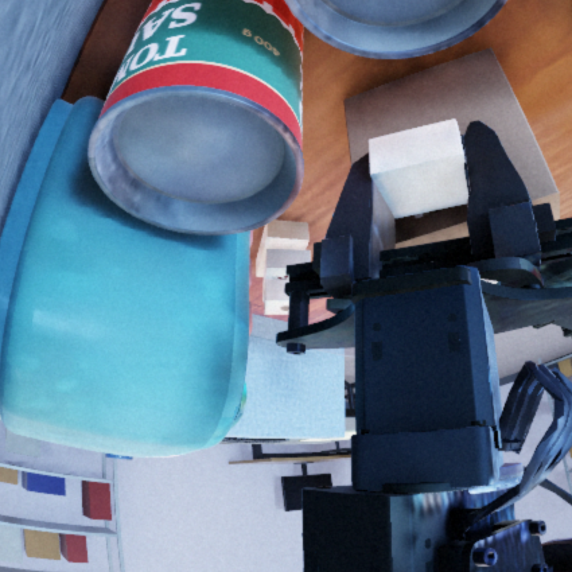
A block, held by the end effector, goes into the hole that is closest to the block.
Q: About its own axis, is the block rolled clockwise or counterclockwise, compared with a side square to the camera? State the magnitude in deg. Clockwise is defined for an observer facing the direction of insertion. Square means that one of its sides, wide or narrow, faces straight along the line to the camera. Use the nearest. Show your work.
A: Across its leading end, its midline runs from (393, 202) to (472, 184)
Square to the camera, that would run from (394, 208) to (470, 178)
So it's rolled about 11° clockwise
Answer: clockwise, 11°

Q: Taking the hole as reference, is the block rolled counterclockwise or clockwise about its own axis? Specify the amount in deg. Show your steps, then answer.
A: Across its leading end, its midline runs from (393, 202) to (472, 184)
Matched to the hole, that would run from (393, 204) to (471, 182)
So it's rolled about 5° clockwise
Answer: clockwise, 5°

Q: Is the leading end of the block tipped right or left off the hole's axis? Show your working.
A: Leading end at (432, 193)
20 mm back along its center line: (420, 162)
If it were straight, that would be at (417, 164)
The difference has a component of 3.3 px right
At about 2.94 px/mm, that's 3.3 / 2.94 = 1.1 mm
Its tail end leans asin(1.1 / 20) = 3° that way, so its leading end points left
Answer: left

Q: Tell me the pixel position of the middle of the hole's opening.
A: (450, 188)

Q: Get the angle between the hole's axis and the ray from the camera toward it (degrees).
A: 34°

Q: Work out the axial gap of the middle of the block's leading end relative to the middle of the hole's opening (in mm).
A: 2.1 mm

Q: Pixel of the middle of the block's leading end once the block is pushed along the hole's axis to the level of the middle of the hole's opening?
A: (433, 196)

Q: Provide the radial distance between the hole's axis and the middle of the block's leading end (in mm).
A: 7.1 mm
